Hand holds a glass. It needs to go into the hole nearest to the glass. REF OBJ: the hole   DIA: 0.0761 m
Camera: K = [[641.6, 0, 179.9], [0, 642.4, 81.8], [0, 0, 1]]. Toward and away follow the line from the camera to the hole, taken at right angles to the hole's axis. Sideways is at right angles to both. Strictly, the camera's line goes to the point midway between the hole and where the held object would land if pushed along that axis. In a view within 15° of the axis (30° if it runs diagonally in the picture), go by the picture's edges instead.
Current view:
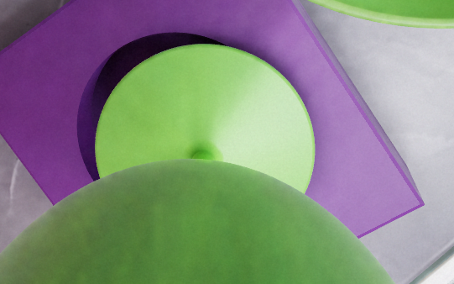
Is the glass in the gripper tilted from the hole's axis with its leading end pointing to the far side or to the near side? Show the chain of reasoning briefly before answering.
Leading end at (203, 151)
50 mm back along its center line: (199, 215)
If it were straight, that would be at (180, 217)
The difference has a component of 9.5 px to the near side
At about 3.35 px/mm, that's 9.5 / 3.35 = 2.8 mm
Its rear end leans asin(2.8 / 50) = 3° that way, so its leading end points to the far side
Answer: far side
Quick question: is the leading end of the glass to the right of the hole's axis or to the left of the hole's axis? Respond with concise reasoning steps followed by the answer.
Leading end at (203, 151), hole at (177, 135)
Gap along the axis ≈ 11.5 mm
Pushed straight in, it lands at (208, 139)
Its miss has a component of 29.4 px right
Scale that way ≈ 2.77 px/mm
Offset = 29.4 / 2.77 = 10.6 mm
Answer: right
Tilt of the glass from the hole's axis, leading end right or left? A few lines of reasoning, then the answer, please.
Leading end at (203, 151)
50 mm back along its center line: (199, 215)
If it were straight, that would be at (180, 217)
The difference has a component of 16.6 px right
At about 3.74 px/mm, that's 16.6 / 3.74 = 4.4 mm
Its rear end leans asin(4.4 / 50) = 5° that way, so its leading end points left
Answer: left
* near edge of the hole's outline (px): (217, 40)
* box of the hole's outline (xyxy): [77, 32, 283, 231]
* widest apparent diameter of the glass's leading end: 219 px
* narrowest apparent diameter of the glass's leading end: 205 px
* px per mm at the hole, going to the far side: 2.6
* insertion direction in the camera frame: [0.16, -0.26, 0.95]
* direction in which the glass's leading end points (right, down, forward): [0.06, -0.24, 0.97]
